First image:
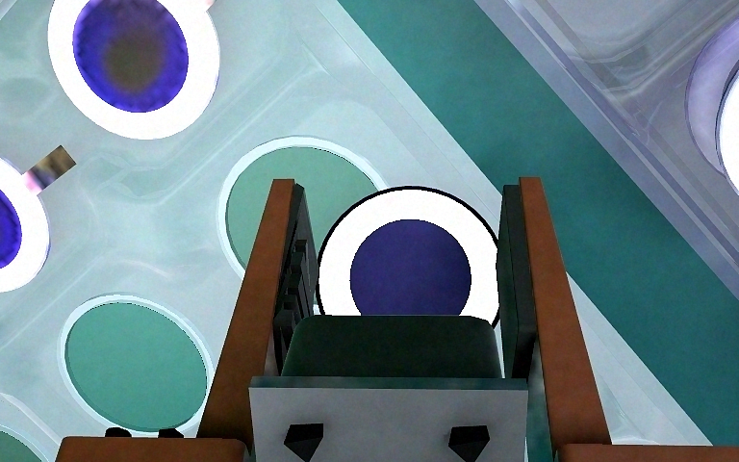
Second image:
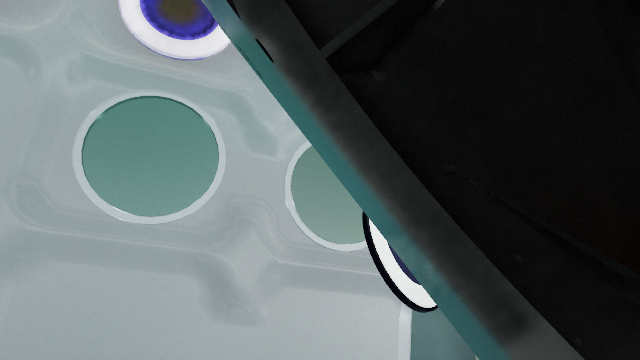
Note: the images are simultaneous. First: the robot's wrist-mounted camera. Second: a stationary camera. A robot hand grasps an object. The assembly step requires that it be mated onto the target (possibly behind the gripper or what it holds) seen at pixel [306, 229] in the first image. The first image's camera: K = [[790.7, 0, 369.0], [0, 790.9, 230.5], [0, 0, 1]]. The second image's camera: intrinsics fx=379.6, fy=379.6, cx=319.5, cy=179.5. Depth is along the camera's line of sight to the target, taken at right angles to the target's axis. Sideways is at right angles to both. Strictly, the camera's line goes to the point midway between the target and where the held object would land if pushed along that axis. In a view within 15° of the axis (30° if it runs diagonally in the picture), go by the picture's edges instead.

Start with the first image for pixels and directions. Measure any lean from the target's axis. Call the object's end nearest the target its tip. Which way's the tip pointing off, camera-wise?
Away from the camera.
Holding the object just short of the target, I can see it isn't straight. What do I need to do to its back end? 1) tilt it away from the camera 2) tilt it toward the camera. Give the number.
1
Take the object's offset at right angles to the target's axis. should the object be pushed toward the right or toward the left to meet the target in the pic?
toward the left
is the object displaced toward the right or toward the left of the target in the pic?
toward the right
